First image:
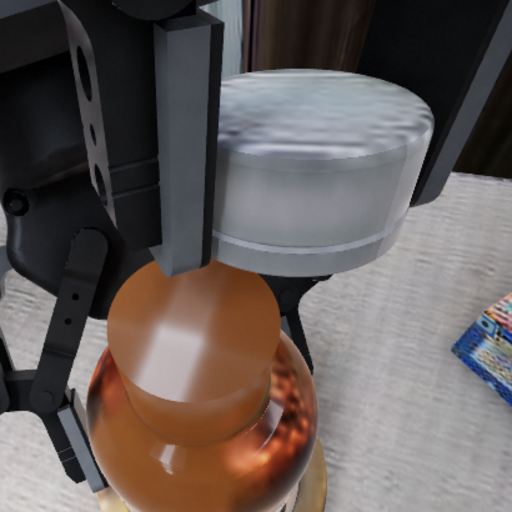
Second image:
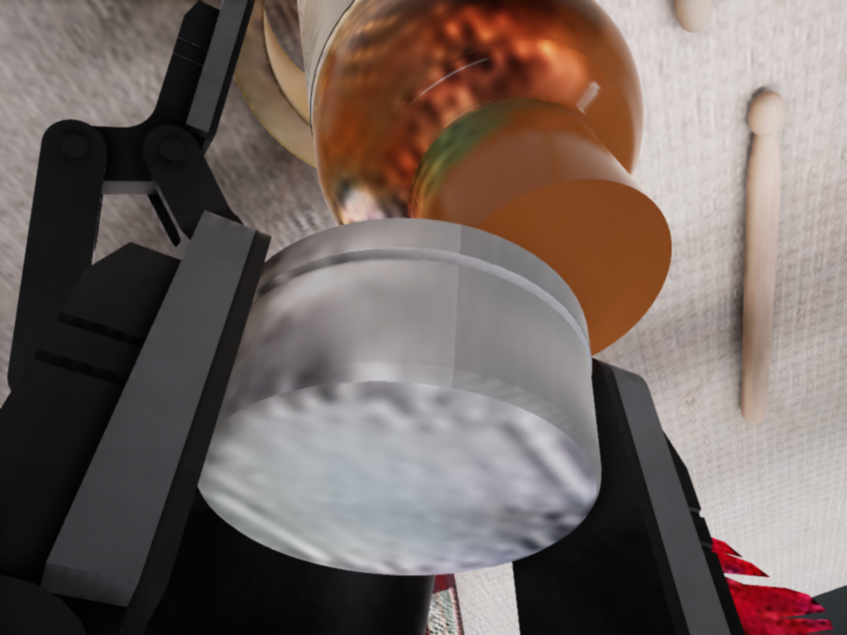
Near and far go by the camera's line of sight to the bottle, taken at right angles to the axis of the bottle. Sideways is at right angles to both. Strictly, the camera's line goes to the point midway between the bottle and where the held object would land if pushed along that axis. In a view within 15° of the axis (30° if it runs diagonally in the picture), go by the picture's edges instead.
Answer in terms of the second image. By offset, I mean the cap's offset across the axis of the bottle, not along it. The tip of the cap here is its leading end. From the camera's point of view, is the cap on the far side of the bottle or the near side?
The near side
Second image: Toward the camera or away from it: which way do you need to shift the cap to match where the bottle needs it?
Away
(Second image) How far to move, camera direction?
12.1 mm away from the camera.
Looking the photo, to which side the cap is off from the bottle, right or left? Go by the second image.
Left
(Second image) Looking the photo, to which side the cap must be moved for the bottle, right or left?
Right
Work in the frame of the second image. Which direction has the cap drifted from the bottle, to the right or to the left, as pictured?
It has drifted to the left.
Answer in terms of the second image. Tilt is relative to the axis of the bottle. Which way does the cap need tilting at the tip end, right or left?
Left
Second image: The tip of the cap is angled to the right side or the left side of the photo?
It is angled to the right side.
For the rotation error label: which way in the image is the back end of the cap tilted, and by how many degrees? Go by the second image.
Left, 15.4°
